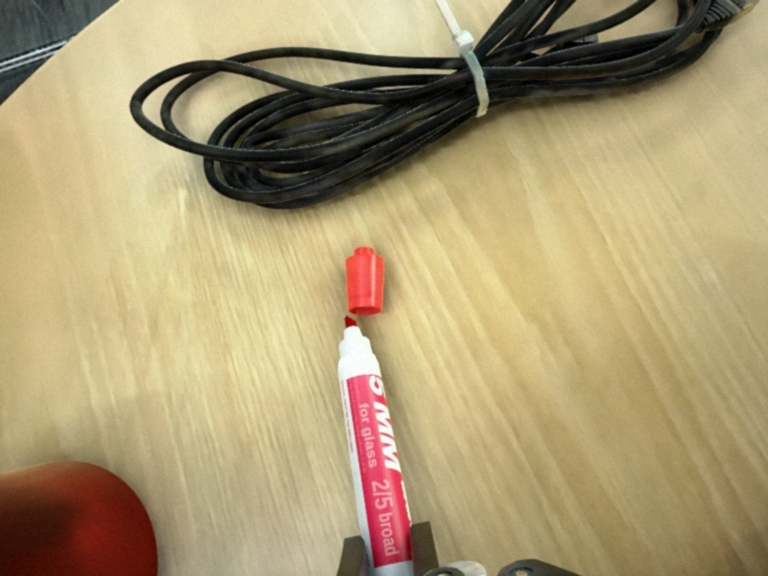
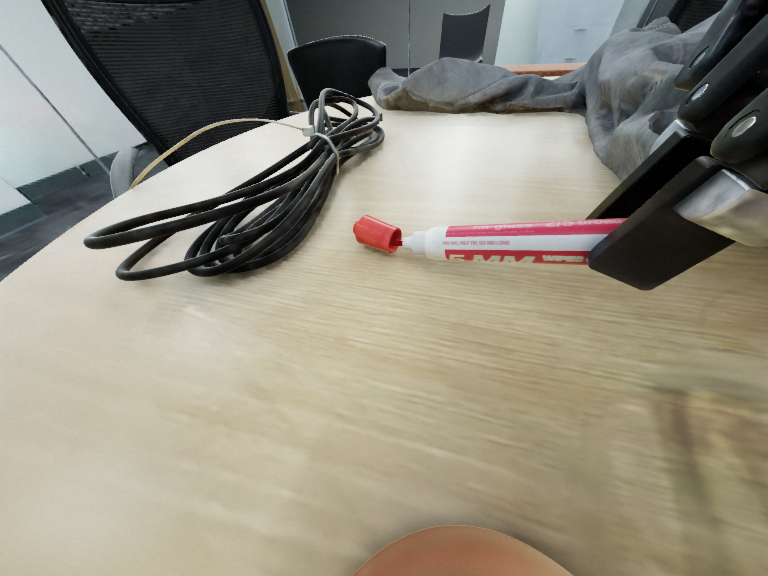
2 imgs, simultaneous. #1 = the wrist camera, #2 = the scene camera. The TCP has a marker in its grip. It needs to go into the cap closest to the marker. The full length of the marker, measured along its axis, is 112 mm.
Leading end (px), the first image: (347, 317)
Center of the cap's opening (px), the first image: (364, 310)
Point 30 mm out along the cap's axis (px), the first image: (365, 379)
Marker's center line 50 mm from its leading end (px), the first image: (367, 430)
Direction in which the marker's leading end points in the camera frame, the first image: [-0.19, -0.81, 0.55]
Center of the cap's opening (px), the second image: (395, 240)
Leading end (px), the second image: (393, 243)
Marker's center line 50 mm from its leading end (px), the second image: (491, 243)
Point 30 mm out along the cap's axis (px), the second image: (441, 257)
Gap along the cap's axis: 3.7 mm
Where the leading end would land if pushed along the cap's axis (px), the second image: (388, 241)
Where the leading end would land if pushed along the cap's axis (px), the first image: (348, 308)
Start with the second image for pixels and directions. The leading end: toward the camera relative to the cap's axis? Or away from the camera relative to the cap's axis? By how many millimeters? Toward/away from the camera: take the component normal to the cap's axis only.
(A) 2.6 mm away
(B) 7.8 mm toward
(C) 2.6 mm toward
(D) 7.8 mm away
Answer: B
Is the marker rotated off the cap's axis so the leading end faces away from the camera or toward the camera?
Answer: Away
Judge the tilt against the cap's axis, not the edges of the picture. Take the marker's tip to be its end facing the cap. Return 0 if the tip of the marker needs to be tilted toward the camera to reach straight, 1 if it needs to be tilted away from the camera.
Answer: 0
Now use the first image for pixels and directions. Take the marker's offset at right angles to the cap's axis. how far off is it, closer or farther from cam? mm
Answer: closer, 3.1 mm
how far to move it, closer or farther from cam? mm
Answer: farther, 3.1 mm
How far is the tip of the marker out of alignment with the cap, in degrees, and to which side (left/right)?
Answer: 9 degrees, left
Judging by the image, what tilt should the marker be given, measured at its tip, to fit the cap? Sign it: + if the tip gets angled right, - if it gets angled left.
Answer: 9°
